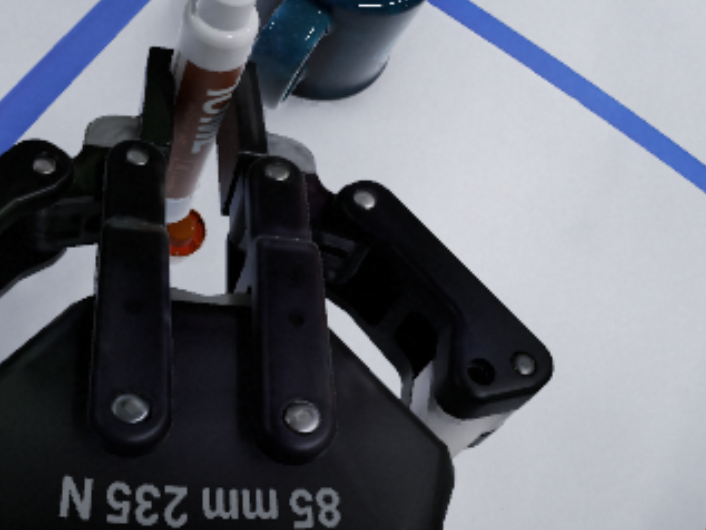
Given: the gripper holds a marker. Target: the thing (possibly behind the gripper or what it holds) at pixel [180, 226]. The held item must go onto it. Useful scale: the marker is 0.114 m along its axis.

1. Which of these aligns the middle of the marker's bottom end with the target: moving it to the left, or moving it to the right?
right

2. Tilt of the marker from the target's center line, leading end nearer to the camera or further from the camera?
nearer

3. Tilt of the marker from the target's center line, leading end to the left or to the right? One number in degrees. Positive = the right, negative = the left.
0

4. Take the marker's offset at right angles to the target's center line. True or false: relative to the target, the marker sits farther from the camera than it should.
True

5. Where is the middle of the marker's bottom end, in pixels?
[165, 199]

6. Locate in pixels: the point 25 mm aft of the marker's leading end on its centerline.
[177, 162]

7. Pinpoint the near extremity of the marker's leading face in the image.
[157, 222]

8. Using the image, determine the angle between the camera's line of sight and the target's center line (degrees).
17

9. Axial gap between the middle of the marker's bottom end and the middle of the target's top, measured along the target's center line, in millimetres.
Unclear from this far: about 0 to 14 mm. A closer look would settle it.

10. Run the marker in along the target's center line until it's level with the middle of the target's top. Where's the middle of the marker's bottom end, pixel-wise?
[164, 203]
